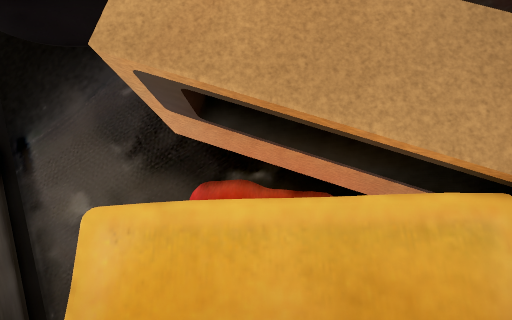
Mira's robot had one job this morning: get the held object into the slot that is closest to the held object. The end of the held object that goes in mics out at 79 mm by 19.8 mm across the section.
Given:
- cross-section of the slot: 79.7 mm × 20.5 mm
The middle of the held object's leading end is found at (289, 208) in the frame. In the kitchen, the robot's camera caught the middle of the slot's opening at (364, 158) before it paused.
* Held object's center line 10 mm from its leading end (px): (291, 259)
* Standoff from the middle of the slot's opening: 15.2 mm
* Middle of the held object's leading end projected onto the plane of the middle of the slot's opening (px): (310, 140)
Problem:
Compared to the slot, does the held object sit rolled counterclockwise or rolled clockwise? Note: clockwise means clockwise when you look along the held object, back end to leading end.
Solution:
Counterclockwise
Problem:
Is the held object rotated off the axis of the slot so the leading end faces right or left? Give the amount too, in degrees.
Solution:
20.1 degrees left
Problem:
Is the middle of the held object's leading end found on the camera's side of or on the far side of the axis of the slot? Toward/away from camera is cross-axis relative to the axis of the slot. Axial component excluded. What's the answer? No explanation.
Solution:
Camera's side
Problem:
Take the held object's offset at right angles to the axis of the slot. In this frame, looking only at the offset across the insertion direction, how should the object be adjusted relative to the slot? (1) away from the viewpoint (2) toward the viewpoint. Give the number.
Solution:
1
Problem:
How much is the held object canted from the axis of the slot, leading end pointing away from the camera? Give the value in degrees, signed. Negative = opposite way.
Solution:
10.5
